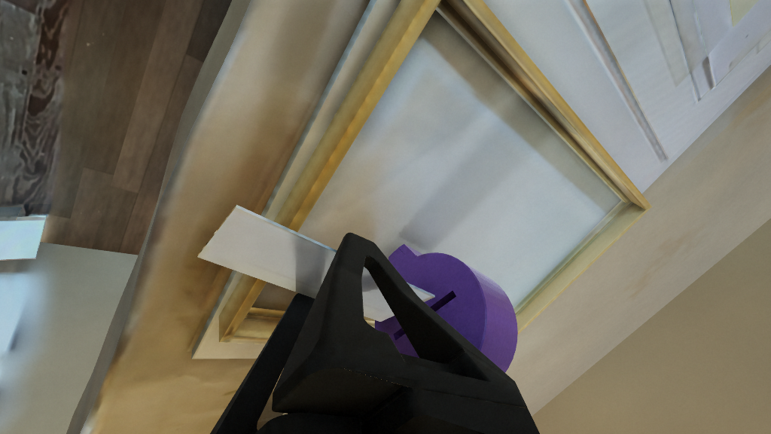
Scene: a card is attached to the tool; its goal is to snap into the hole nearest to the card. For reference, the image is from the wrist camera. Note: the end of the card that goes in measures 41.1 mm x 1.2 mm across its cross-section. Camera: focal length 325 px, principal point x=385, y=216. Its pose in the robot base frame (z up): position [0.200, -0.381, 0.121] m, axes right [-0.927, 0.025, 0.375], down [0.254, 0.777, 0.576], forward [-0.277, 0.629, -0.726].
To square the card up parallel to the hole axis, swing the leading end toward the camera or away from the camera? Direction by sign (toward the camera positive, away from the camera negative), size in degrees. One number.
-11
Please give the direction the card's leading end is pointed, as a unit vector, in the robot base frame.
[-0.73, 0.66, 0.18]
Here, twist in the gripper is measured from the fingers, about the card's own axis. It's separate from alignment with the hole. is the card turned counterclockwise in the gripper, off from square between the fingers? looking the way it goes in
no
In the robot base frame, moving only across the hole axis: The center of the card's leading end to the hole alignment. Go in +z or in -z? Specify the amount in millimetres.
0.8 mm +z
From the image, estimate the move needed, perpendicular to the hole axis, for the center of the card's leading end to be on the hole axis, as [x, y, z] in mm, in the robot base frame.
[0.0, 0.0, 0.8]
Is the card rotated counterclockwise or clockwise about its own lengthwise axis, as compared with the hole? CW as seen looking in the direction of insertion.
clockwise
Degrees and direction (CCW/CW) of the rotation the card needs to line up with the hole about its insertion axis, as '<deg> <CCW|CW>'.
17 CCW
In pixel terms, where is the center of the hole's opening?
x=423, y=316
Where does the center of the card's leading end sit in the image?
x=406, y=309
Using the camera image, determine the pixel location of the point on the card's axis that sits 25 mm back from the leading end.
x=367, y=294
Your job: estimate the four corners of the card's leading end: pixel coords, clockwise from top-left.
x=380, y=319, x=435, y=295, x=435, y=297, x=380, y=322
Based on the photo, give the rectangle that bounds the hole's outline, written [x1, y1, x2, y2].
[393, 290, 456, 340]
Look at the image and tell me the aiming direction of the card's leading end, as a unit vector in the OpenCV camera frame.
[0.76, 0.43, 0.49]
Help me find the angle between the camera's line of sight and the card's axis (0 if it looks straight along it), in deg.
51
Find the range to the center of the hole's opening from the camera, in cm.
18.3 cm
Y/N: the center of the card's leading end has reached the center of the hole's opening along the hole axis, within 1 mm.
no
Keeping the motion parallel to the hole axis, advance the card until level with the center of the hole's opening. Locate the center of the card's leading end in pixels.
x=422, y=315
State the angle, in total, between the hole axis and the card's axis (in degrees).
11
